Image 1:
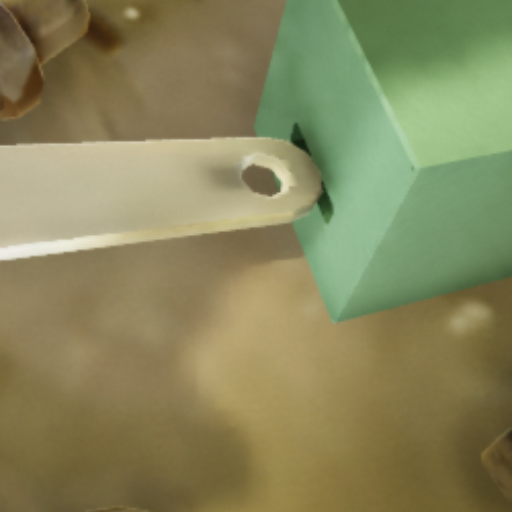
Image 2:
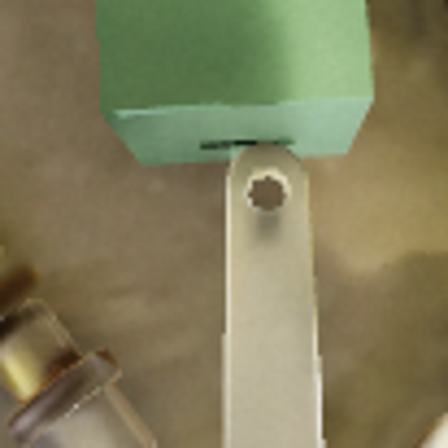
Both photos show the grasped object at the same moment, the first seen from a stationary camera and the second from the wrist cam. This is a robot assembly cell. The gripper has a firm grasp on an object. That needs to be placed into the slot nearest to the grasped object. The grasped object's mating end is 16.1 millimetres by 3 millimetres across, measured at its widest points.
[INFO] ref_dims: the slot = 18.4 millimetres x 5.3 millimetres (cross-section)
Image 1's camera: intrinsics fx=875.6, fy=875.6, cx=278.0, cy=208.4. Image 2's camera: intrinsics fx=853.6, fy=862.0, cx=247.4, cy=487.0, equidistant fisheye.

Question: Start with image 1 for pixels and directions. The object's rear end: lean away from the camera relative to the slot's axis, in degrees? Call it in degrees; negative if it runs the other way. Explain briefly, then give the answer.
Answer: If it were straight, the object would be seen about 68° from end-on
It's seen about 62° from end-on
Its rear end leans 68 - 62 = 6° towards the camera, so its leading end points away from the camera
Final answer: -6
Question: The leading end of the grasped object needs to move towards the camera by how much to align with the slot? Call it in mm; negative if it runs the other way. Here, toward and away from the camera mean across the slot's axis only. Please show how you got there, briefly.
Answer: Image 1: leading end at (318, 175), slot at (311, 172)
Image 2: leading end at (265, 143), slot at (247, 143)
Let g be the gap along the axis, d the offset away from image 1's camera, and s the offset downward in image 1
s ≈ 0.7 mm
In image 1 it looks -1.0 mm out along the axis: 0.93 g + 0.37 d = -1.0
In image 2 it looks 3.5 mm across the axis (right is positive): -0.51 d + 0.86 s = 3.5
Solving: g = 1.2 mm, d = -5.7 mm
Final answer: -5.7
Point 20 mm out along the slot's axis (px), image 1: (196, 194)
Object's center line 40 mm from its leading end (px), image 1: (67, 195)
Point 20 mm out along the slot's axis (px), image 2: (252, 245)
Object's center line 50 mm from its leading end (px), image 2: (273, 411)
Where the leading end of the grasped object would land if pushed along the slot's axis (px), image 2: (265, 137)
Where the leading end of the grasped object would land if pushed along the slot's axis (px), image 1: (324, 174)
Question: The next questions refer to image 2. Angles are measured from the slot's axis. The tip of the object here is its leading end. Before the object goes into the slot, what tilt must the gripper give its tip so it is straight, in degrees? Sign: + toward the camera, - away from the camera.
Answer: +8°
